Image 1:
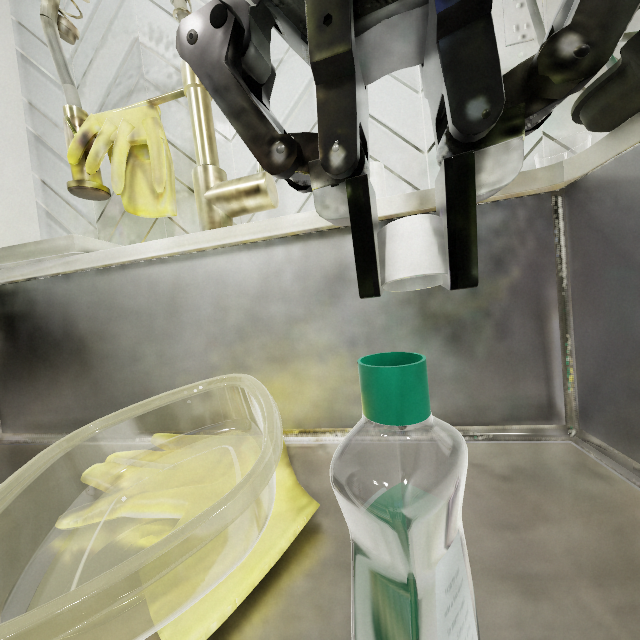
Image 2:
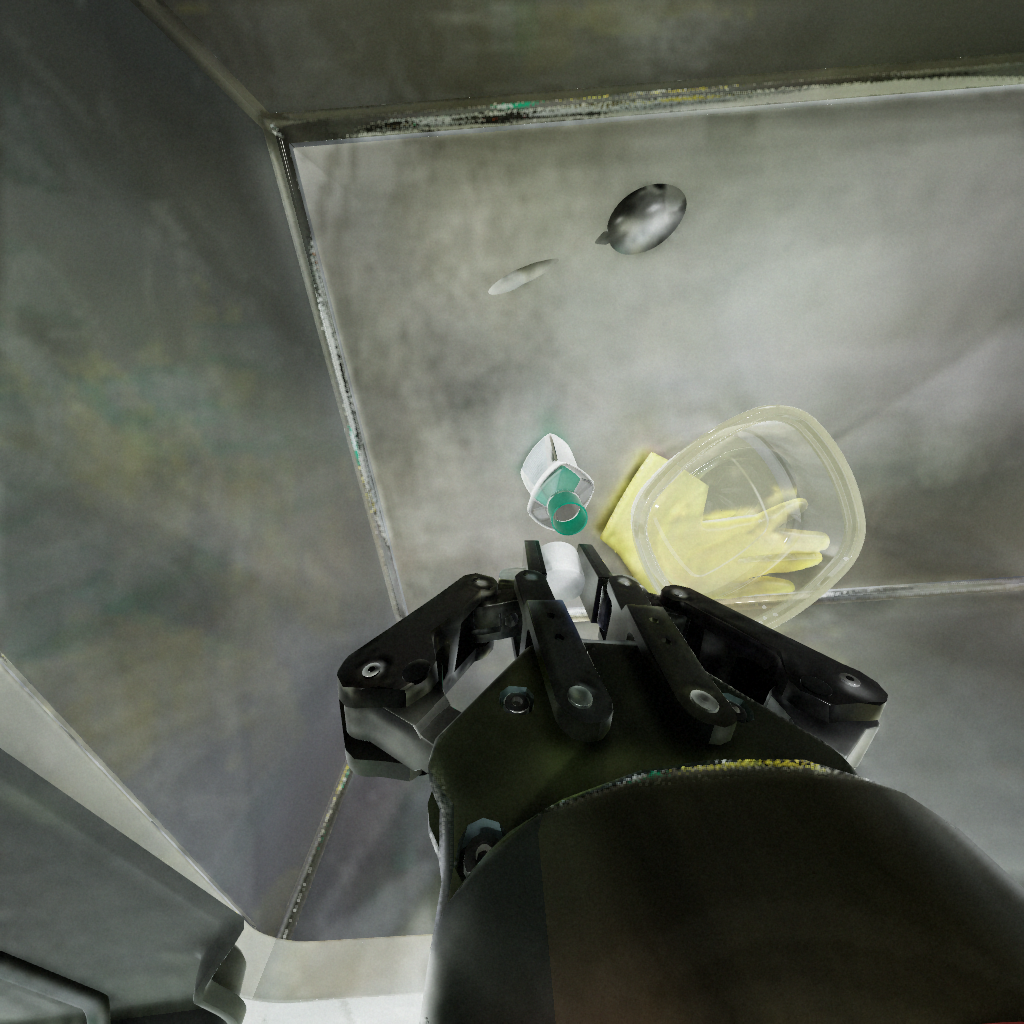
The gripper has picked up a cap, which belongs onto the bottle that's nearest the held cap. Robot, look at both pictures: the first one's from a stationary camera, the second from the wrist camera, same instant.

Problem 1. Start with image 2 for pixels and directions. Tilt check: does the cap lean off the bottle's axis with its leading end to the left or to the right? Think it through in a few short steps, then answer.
Leading end at [555, 559]
10 mm back along its center line: [558, 573]
If it were straight, that would be at [558, 570]
The difference has a component of 1.1 px to the left
At about 2.11 px/mm, that's 1.1 / 2.11 = 0.5 mm
Its back end leans asin(0.5 / 10) = 3° that way, so its leading end points to the right
So: Right
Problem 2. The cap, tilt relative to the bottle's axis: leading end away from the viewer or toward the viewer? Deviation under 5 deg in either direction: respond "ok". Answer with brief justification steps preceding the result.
If it were straight, the cap would be seen about 33° from end-on
It's seen about 42° from end-on
Its back end leans 42 - 33 = 9° away from the viewer, so its leading end points toward the viewer
So: Toward
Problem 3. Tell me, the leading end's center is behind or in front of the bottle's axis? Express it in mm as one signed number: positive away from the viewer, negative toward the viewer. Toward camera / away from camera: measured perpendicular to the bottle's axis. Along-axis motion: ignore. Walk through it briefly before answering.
Image 2: leading end at [555, 559], bottle at [569, 519]
Image 1: leading end at [415, 283], bottle at [390, 358]
Let g be the gap along the axis, d the offset away from image 2's camera, and s the offset to the right in image 2
s ≈ -13.6 mm
In image 2 it looks 15.9 mm out along the axis: 0.46 g + 0.89 d + 0.07 s = 15.9
In image 1 it looks 24.2 mm out along the axis: 0.97 g + 0.21 d - 0.08 s = 24.2
Solving: g = 22.2 mm, d = 7.5 mm
So: 7.5
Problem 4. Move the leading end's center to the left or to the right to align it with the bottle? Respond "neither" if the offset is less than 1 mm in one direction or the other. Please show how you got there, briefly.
Leading end at [555, 559], bottle at [569, 519]
Gap along the axis ≈ 22.2 mm
Pushed straight on, it lands at [549, 538]
Its miss has a component of 24.6 px to the left
Scale that way ≈ 1.81 px/mm
Offset = 24.6 / 1.81 = 13.6 mm
So: Right
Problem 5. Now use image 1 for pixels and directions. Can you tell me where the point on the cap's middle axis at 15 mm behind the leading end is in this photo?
[410, 241]
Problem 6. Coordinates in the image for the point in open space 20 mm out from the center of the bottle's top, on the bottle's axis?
[384, 293]
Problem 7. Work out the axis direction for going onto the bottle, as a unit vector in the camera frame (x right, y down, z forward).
[0.11, 0.99, 0.05]
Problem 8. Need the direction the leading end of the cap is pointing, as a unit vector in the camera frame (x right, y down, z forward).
[0.07, 0.99, -0.11]
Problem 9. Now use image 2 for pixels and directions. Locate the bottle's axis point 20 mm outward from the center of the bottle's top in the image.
[576, 536]
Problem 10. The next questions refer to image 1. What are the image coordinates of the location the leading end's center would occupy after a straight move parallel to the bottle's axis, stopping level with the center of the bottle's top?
[420, 349]
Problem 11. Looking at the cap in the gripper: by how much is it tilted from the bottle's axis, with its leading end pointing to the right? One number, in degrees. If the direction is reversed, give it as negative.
1
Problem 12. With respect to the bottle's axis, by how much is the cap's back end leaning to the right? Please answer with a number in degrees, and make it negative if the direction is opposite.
-1
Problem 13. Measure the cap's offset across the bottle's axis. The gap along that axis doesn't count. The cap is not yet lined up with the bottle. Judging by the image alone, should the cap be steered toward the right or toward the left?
Toward the left
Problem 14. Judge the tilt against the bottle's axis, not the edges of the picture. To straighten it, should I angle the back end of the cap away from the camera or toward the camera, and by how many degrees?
Toward the camera, 10 degrees
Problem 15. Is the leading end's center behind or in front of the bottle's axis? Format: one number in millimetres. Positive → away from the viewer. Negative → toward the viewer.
12.2
